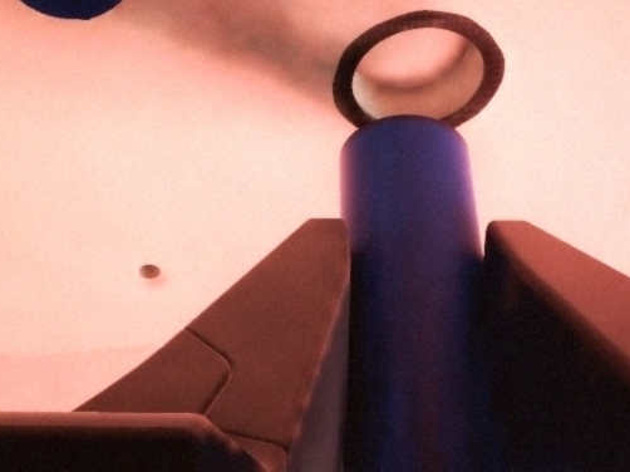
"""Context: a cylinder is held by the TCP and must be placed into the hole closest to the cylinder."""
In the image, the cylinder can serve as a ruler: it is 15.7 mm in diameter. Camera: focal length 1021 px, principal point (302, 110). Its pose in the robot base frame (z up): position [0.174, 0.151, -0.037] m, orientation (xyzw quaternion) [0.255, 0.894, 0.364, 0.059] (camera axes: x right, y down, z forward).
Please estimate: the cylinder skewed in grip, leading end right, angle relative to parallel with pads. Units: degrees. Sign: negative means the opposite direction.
0
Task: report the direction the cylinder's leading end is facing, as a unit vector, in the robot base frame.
[-0.10, 0.02, -0.99]
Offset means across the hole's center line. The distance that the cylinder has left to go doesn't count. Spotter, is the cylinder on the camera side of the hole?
No
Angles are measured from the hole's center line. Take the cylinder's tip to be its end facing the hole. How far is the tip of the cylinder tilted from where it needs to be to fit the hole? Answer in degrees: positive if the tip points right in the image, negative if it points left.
+6°
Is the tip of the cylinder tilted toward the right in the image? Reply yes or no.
yes
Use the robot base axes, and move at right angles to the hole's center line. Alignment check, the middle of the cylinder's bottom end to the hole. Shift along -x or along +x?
-x
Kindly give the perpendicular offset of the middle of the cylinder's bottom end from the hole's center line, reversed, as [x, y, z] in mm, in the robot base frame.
[-4.2, -0.3, 0.0]
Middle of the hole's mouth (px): (418, 80)
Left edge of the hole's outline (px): (353, 95)
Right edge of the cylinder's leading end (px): (468, 147)
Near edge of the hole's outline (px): (407, 29)
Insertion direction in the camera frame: [-0.08, -0.68, 0.73]
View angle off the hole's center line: 43 degrees
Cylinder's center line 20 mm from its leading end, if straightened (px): (432, 290)
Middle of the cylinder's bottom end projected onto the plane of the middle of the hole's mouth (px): (390, 95)
